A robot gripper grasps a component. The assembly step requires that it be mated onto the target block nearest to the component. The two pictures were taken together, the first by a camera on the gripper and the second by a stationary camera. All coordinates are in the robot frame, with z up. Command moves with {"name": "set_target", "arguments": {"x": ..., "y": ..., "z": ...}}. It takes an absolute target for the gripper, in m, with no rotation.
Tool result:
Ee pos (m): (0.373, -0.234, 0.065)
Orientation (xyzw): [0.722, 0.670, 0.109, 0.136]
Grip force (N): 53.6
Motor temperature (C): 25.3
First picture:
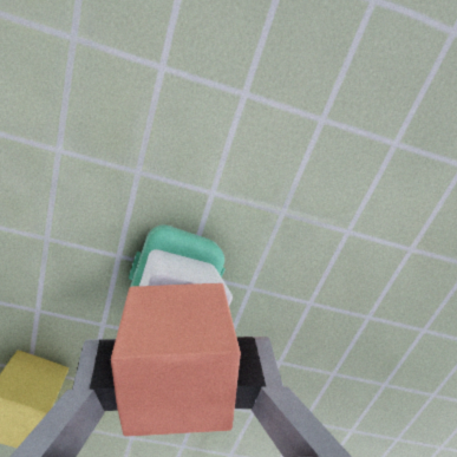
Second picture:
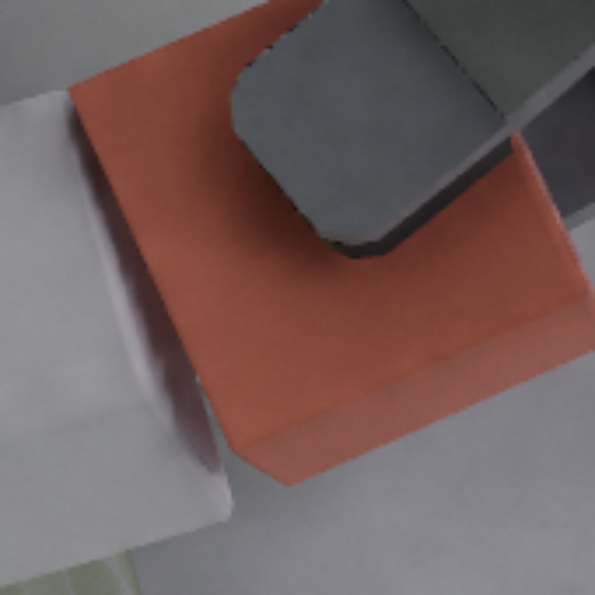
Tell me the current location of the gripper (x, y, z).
(0.373, -0.234, 0.065)

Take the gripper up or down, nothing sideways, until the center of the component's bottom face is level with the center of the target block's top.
{"name": "set_target", "arguments": {"x": 0.373, "y": -0.234, "z": 0.063}}
